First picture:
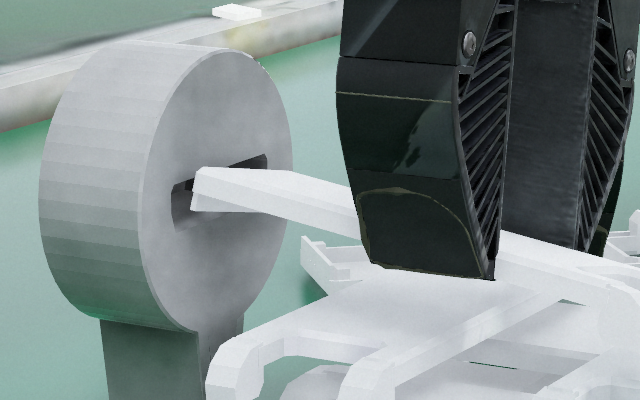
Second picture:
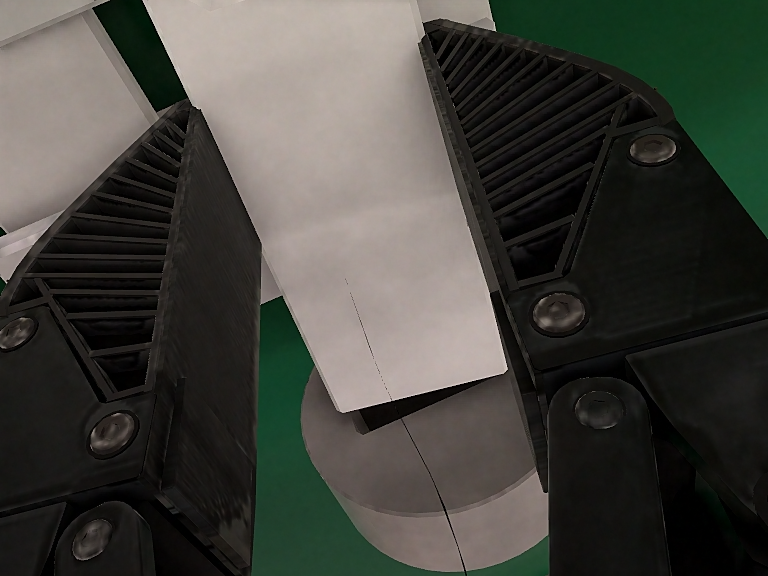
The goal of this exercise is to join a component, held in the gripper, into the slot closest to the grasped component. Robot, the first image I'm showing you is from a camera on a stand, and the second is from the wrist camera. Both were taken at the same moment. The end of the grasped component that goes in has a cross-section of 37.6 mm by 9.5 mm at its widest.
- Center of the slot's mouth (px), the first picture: (220, 192)
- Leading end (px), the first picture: (237, 189)
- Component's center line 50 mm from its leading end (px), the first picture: (438, 246)
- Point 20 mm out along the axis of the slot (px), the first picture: (300, 202)
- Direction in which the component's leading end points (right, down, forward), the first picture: [-0.84, -0.24, 0.49]
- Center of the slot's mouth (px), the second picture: (432, 382)
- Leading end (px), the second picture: (421, 381)
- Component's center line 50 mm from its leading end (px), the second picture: (350, 183)
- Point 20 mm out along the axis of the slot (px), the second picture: (409, 323)
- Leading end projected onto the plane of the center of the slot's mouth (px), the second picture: (424, 389)
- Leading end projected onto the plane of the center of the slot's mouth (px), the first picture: (226, 187)

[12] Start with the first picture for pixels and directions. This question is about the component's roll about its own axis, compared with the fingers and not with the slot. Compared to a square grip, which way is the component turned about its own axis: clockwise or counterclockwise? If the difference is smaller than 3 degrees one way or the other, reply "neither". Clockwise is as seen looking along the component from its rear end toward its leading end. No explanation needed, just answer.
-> neither

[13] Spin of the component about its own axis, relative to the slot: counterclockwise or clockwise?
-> Clockwise

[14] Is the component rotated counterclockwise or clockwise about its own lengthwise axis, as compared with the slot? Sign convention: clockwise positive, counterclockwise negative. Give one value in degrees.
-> +12

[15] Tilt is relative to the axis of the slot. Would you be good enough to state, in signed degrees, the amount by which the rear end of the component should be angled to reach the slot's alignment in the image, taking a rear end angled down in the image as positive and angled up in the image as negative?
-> -7°

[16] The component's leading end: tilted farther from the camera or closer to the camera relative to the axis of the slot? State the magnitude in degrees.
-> 0 degrees

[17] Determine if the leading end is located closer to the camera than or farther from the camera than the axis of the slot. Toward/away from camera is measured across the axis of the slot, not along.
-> Farther
